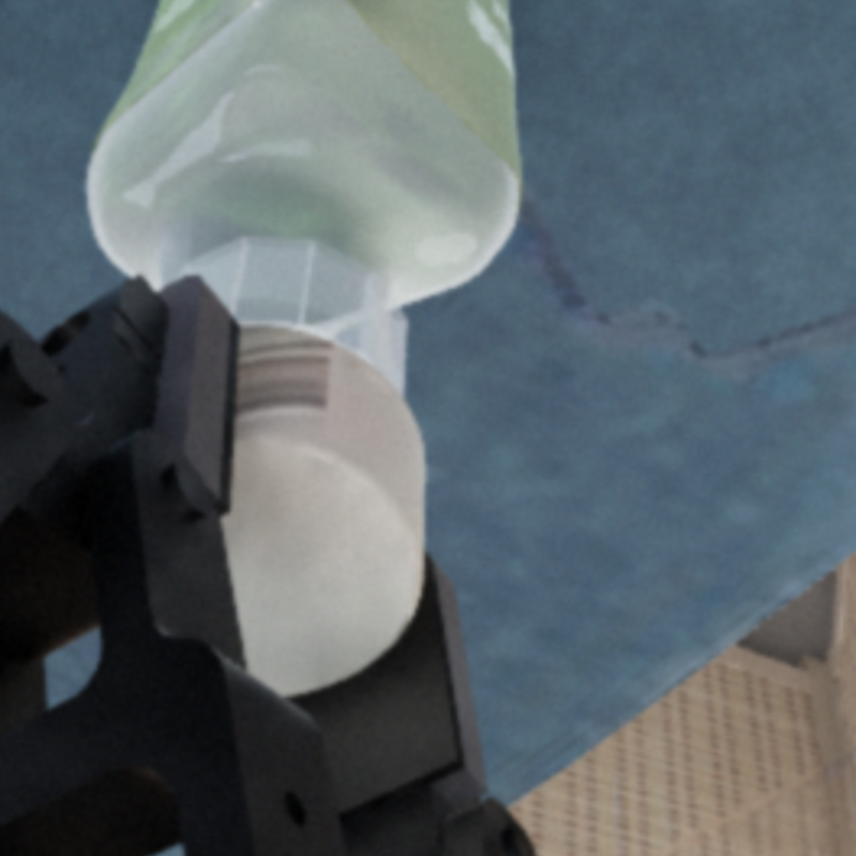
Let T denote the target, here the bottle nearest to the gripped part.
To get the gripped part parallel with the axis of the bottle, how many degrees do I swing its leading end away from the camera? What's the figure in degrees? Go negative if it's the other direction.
-9

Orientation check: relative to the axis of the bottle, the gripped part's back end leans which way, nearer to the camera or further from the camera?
nearer
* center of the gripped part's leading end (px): (259, 467)
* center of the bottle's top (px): (267, 425)
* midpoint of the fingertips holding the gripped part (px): (257, 499)
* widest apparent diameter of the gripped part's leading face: 329 px
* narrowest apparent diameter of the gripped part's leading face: 265 px
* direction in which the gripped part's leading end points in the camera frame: [0.07, -0.62, 0.78]

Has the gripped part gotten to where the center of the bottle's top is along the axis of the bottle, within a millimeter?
no
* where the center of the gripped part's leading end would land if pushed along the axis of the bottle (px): (265, 426)
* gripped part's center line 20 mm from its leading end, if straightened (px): (238, 599)
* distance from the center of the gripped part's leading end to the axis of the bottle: 0.3 mm
